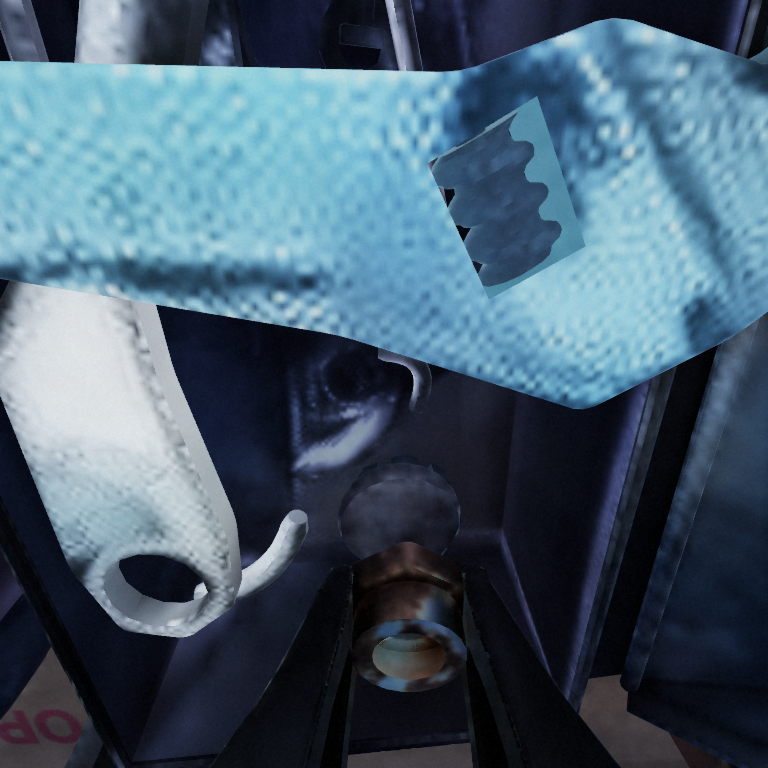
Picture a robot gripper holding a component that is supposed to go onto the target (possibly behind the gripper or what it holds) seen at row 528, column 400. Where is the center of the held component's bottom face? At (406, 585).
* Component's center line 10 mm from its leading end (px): (408, 627)
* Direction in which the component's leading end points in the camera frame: [0.02, -0.43, 0.90]
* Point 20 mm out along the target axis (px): (408, 598)
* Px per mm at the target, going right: 4.0
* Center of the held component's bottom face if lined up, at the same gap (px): (406, 579)
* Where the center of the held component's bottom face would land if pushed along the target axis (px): (400, 534)

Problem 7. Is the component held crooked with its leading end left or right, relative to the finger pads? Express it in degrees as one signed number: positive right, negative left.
0

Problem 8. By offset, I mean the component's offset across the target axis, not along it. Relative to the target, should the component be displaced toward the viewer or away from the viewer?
Toward the viewer

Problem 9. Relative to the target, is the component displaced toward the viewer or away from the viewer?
Away from the viewer

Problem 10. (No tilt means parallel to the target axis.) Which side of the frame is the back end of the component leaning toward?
Left

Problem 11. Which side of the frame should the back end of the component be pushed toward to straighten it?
Right
